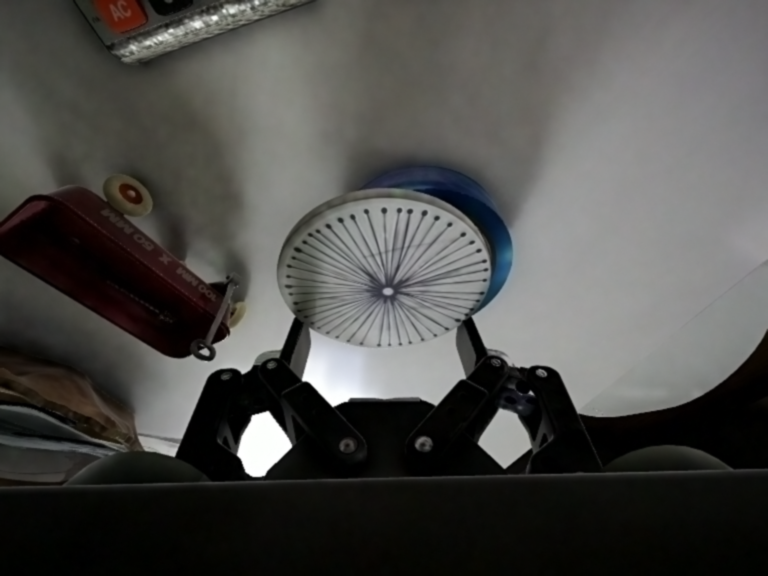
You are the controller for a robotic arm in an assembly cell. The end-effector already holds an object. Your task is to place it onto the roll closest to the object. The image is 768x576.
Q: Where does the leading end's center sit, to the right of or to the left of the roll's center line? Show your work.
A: Leading end at [384, 278], roll at [420, 272]
Gap along the axis ≈ 10.3 mm
Pushed straight on, it lands at [383, 265]
Its miss has a component of 35.8 px to the left
Scale that way ≈ 1.9 px/mm
Offset = 35.8 / 1.9 = 18.8 mm
So: Left
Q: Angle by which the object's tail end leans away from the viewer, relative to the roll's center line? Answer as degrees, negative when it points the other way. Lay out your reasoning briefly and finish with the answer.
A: If it were straight, the object would be seen about 41° from end-on
It's seen about 44° from end-on
Its tail end leans 44 - 41 = 3° away from the viewer, so its leading end points toward the viewer
So: 3
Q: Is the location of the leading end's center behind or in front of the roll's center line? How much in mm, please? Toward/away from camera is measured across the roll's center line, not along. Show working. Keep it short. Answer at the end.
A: Leading end at [384, 278], roll at [420, 272]
Gap along the axis ≈ 10.3 mm
Pushed straight on, it lands at [383, 265]
Its miss has a component of 10.1 px toward the viewer
Scale that way ≈ 1.47 px/mm
Offset = 10.1 / 1.47 = 6.9 mm
So: In front, 6.9 mm
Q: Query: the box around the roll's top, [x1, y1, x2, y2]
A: [329, 188, 513, 331]
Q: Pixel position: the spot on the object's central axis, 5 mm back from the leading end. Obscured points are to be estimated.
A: [384, 285]
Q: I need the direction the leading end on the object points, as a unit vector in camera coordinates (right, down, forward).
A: [-0.02, -0.72, 0.69]
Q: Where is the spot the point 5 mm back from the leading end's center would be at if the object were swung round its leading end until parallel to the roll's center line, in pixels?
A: [384, 284]
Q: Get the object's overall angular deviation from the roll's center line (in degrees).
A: 4°
